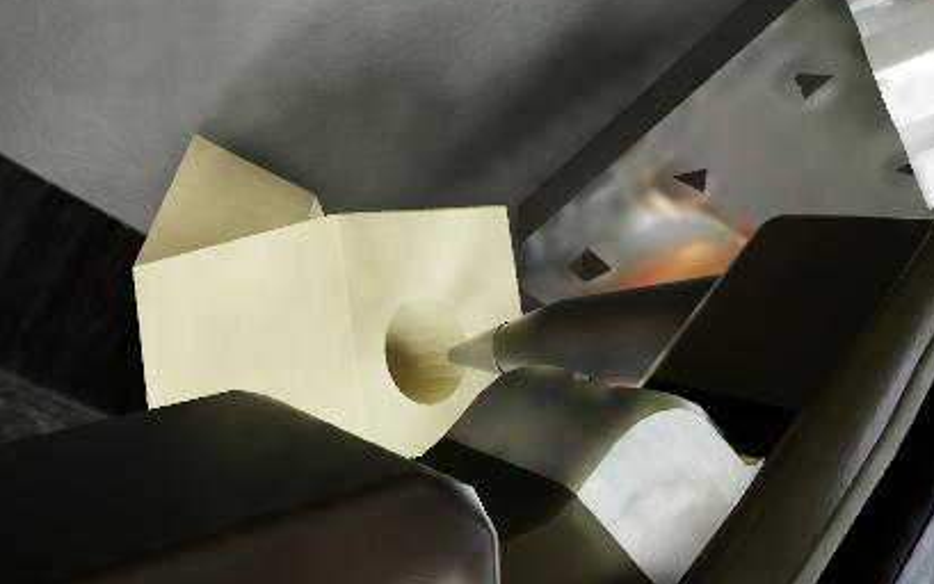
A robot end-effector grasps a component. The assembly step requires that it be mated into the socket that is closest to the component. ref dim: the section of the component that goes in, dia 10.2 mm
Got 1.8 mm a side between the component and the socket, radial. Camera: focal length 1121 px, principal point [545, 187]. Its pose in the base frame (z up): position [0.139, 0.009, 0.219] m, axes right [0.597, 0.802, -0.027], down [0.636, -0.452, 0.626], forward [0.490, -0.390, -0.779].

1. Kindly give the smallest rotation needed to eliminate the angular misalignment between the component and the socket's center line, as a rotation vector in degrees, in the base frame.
[0, 0, 0]

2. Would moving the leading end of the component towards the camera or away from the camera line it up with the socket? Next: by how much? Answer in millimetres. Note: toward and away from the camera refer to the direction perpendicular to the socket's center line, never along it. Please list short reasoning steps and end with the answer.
Leading end at [453, 355], socket at [427, 349]
Gap along the axis ≈ 7.1 mm
Pushed straight in, it lands at [414, 359]
Its miss has a component of 13.3 px towards the camera
Scale that way ≈ 6.02 px/mm
Offset = 13.3 / 6.02 = 2.2 mm
Answer: away, 2.2 mm

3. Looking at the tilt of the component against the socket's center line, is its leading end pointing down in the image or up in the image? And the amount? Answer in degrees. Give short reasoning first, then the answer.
Leading end at [453, 355]
30 mm back along its center line: [650, 335]
If it were straight, that would be at [649, 333]
The difference has a component of 2.6 px down in the image
At about 9.73 px/mm, that's 2.6 / 9.73 = 0.3 mm
Its rear end leans asin(0.3 / 30) = 1° that way, so its leading end points up in the image
Answer: up, 1°

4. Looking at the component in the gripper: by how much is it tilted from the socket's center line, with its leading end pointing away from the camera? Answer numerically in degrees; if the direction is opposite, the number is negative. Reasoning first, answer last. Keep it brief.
If it were straight, the component would be seen about 43° from end-on
It's seen about 43° from end-on
Its rear end leans 43 - 43 = 0°
Answer: 0

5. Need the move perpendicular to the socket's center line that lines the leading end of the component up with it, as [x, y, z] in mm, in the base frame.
[1.0, 0.9, -2.1]

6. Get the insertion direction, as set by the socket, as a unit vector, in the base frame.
[0.00, -0.92, -0.38]

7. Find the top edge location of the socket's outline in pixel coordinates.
[421, 295]

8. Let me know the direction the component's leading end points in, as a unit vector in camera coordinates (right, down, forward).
[-0.73, 0.17, 0.66]
